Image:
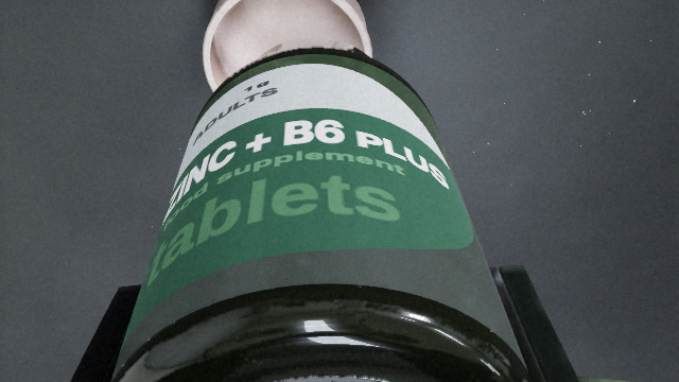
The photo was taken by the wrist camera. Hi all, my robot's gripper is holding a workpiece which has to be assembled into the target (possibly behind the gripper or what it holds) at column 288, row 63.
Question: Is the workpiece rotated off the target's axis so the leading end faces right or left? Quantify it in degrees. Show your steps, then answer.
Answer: Leading end at (314, 115)
50 mm back along its center line: (317, 215)
If it were straight, that would be at (313, 224)
The difference has a component of 3.4 px right
At about 4.38 px/mm, that's 3.4 / 4.38 = 0.8 mm
Its tail end leans asin(0.8 / 50) = 1° that way, so its leading end points left
Final answer: left, 1 degree

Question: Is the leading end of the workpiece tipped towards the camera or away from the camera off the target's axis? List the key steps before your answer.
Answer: If it were straight, the workpiece would be seen about 30° from end-on
It's seen about 27° from end-on
Its tail end leans 30 - 27 = 3° towards the camera, so its leading end points away from the camera
Final answer: away

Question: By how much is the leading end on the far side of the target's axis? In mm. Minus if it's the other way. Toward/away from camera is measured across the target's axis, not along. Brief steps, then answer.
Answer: Leading end at (314, 115), target at (288, 63)
Gap along the axis ≈ 21.4 mm
Pushed straight in, it lands at (315, 82)
Its miss has a component of 16.9 px away from the camera
Scale that way ≈ 2.86 px/mm
Offset = 16.9 / 2.86 = 5.9 mm
Final answer: +5.9

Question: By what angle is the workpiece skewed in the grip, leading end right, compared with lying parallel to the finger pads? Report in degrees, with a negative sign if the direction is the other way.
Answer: -1
